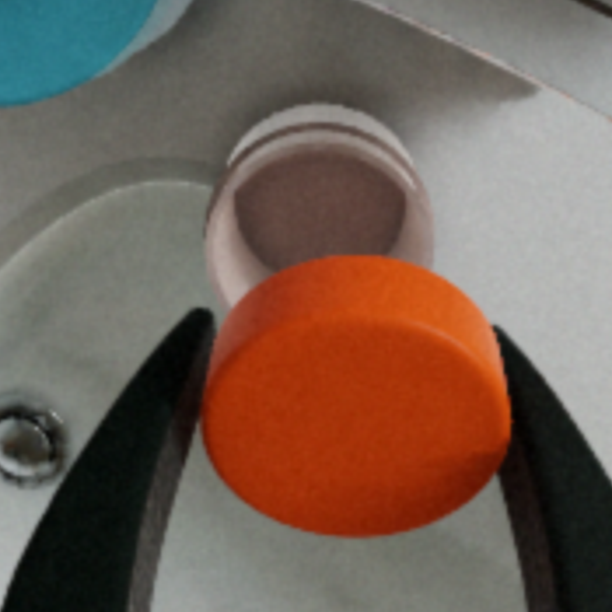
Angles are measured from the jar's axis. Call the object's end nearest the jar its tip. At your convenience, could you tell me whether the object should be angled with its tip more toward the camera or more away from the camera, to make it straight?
Away
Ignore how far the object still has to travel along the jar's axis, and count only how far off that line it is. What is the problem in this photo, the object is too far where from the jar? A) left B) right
B
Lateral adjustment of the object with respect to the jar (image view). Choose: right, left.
Left
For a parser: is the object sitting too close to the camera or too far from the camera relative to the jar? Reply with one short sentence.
It is too far from the camera.
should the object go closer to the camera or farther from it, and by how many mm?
closer to the camera, 13.9 mm
